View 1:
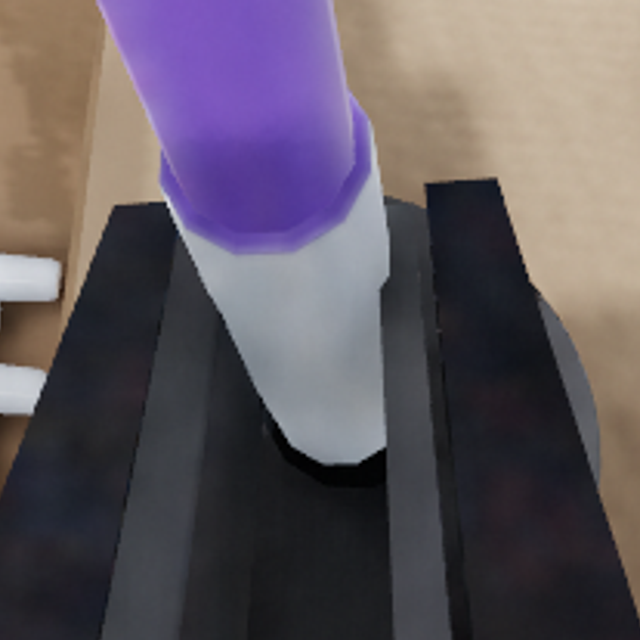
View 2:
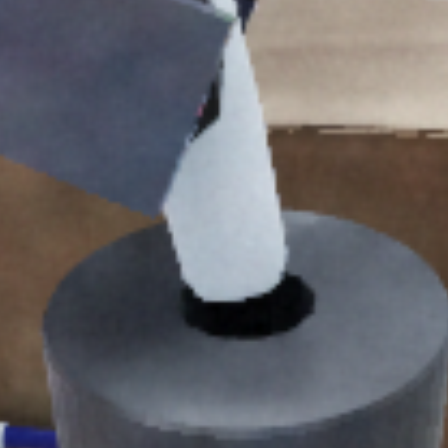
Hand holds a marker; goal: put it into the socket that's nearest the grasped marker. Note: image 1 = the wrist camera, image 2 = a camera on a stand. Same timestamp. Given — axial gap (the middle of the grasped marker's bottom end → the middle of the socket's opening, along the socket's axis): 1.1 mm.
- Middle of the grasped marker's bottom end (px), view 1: (340, 403)
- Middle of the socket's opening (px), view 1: (346, 402)
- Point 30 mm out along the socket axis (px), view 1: (404, 141)
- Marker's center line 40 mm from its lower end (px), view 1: (264, 149)
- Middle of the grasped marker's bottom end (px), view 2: (239, 285)
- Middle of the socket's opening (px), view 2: (246, 300)
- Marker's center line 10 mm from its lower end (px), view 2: (213, 168)
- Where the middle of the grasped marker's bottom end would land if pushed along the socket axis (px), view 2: (240, 297)
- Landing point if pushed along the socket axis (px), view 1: (339, 410)
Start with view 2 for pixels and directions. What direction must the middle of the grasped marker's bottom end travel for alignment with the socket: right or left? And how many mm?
Right, 1 mm
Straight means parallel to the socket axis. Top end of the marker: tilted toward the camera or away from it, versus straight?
Away
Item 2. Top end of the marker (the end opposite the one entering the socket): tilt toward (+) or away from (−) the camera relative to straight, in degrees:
-12°
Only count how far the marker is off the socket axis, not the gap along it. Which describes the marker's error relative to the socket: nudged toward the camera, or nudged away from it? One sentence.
It's nudged away from the camera.
